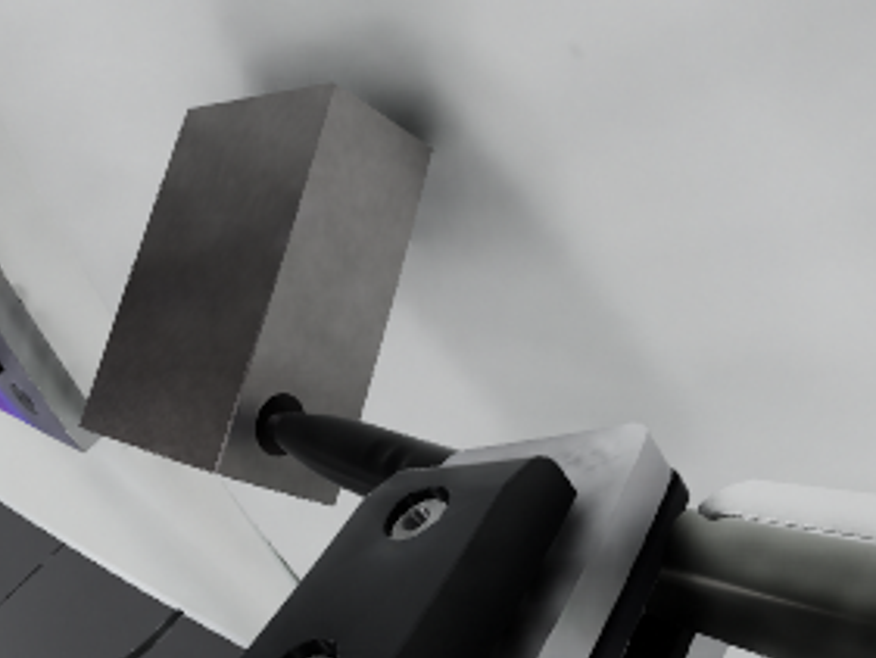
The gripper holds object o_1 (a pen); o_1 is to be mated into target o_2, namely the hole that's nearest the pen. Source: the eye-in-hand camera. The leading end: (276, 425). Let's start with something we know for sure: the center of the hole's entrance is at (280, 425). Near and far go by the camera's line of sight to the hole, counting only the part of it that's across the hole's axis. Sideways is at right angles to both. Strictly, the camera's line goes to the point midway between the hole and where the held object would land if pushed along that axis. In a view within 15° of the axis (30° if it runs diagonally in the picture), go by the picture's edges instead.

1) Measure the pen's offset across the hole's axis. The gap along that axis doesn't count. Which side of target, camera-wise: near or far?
Near.
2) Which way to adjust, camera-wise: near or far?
Far.
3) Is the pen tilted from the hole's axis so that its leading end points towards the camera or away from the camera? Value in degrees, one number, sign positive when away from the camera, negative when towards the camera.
17
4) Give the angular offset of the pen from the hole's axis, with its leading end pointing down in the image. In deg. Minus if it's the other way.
-4
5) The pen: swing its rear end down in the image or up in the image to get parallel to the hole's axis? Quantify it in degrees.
Up, 4°
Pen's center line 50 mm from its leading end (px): (467, 496)
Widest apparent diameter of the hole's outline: 64 px
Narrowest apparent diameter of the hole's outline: 49 px
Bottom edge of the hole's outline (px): (273, 456)
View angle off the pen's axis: 24°
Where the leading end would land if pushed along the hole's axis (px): (270, 424)
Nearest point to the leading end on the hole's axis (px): (286, 426)
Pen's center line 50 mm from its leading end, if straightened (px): (569, 482)
